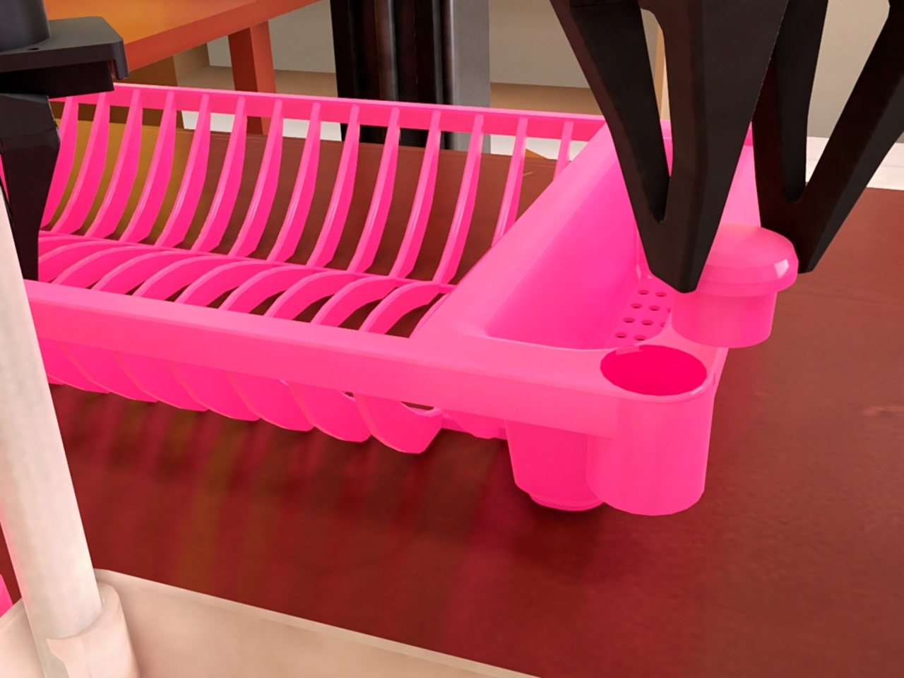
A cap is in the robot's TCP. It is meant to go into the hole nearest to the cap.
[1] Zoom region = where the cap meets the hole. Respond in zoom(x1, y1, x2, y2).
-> zoom(484, 160, 904, 580)
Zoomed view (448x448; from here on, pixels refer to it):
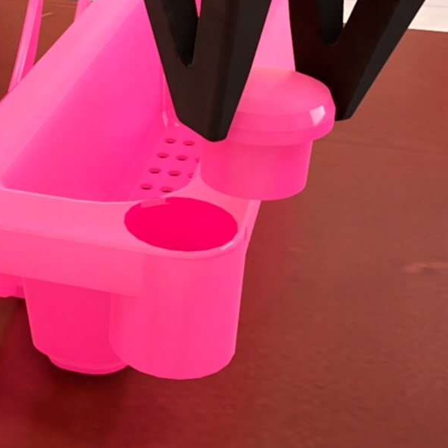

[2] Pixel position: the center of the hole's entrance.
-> [180, 223]

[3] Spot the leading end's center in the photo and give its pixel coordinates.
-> [252, 176]

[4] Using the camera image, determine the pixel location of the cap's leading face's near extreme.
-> [251, 199]

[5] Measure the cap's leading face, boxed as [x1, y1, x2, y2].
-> [199, 155, 305, 200]

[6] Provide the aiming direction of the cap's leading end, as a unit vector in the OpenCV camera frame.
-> [0.02, 0.89, 0.45]

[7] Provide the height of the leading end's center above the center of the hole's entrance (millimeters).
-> 9

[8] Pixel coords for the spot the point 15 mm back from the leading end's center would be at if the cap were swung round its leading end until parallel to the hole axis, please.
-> [259, 112]

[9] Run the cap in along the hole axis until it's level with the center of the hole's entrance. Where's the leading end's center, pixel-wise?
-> [248, 213]

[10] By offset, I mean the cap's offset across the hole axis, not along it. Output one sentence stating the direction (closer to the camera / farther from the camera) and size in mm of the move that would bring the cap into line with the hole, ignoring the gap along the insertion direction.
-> Move it 7 mm closer to the camera.

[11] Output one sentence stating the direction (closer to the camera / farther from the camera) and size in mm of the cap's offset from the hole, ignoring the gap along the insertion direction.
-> The cap is 7 mm farther from the camera.

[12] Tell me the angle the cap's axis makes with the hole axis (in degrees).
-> 1
